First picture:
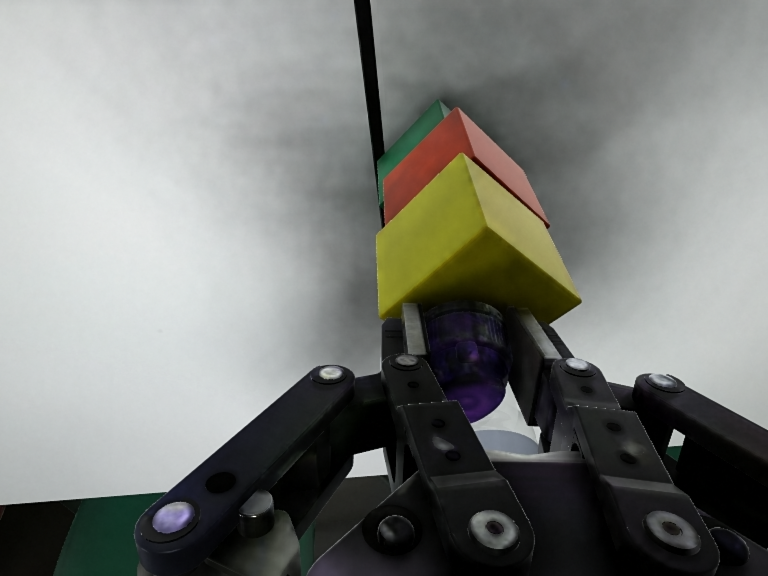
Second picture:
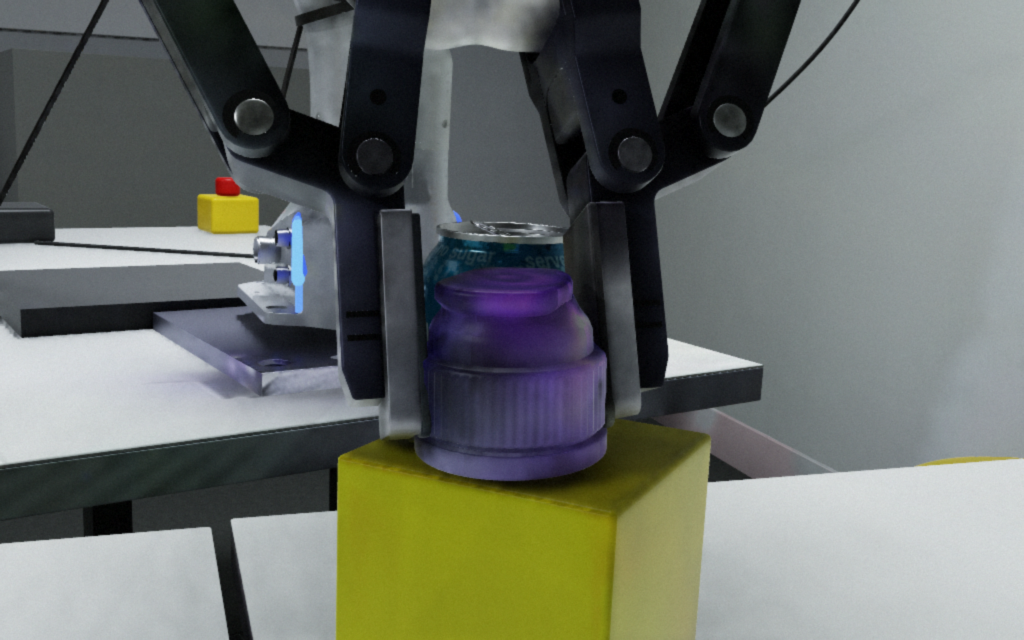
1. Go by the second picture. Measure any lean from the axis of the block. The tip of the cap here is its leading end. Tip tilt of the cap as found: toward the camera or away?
As found, the tip is tilted 2° away from the camera.
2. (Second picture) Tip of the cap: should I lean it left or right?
Left.
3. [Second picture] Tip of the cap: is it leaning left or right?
Right.
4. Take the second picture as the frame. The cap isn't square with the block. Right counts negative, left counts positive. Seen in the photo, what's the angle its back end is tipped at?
2°
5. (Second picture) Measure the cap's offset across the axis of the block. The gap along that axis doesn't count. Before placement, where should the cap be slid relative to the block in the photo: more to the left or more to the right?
It should be slid more to the right.
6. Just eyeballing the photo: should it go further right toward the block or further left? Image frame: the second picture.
It should go further right.
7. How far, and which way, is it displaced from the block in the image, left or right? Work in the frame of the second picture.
4.2 mm left
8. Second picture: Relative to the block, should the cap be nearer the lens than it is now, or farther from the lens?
Farther
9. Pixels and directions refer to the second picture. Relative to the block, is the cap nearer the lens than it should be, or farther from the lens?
Nearer
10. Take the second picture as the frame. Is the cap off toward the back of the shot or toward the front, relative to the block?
Toward the front
